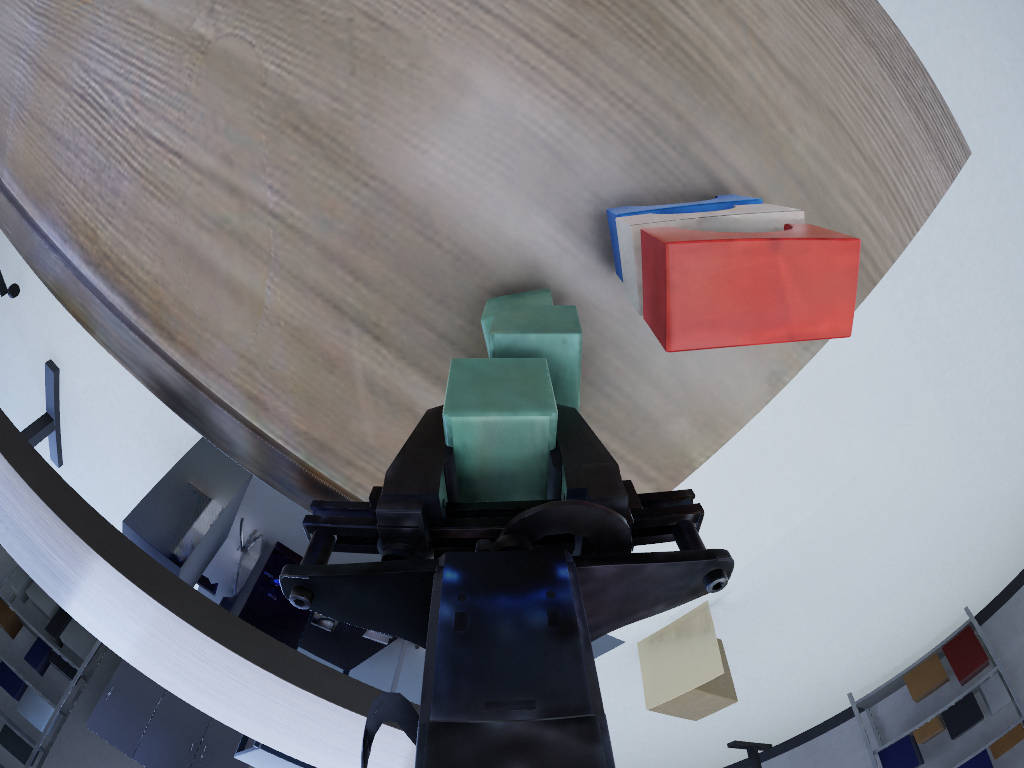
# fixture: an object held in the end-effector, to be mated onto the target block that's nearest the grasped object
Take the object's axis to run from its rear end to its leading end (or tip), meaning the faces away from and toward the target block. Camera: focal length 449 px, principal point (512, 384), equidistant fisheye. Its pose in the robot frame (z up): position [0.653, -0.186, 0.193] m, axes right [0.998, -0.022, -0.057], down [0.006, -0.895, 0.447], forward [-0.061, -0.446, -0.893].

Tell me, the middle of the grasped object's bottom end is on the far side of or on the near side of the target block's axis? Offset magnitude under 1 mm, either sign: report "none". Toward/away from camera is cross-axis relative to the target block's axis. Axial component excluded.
Far side

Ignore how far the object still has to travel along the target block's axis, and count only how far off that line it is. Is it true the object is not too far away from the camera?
No

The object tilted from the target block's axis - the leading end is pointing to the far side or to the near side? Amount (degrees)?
Near side, 4°

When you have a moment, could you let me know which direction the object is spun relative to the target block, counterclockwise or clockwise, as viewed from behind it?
Clockwise

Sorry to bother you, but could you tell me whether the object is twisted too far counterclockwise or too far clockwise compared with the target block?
Clockwise

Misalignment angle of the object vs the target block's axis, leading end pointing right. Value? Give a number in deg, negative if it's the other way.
-7

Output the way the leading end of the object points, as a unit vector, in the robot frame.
[-0.11, 0.08, -0.99]

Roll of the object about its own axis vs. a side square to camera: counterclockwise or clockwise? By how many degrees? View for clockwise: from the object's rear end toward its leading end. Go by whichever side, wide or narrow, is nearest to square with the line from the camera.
Clockwise, 2°

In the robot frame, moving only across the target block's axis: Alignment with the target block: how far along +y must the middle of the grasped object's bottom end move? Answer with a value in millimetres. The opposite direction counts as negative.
4

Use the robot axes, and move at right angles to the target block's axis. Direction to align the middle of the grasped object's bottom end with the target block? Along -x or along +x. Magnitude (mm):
+x, 12 mm

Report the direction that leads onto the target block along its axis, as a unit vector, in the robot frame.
[0.00, 0.00, -1.00]

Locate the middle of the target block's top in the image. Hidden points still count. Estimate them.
(535, 415)

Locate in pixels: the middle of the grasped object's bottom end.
(500, 436)

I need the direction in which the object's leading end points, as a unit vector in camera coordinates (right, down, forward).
[-0.06, -0.52, 0.85]

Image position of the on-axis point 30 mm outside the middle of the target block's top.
(533, 468)

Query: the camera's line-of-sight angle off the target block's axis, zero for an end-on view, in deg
31°

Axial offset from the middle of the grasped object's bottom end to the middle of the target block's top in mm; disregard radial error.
7 mm

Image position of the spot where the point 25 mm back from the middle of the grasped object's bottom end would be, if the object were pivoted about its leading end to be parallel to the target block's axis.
(493, 483)

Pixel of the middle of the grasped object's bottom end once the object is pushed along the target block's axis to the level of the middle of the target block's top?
(501, 426)
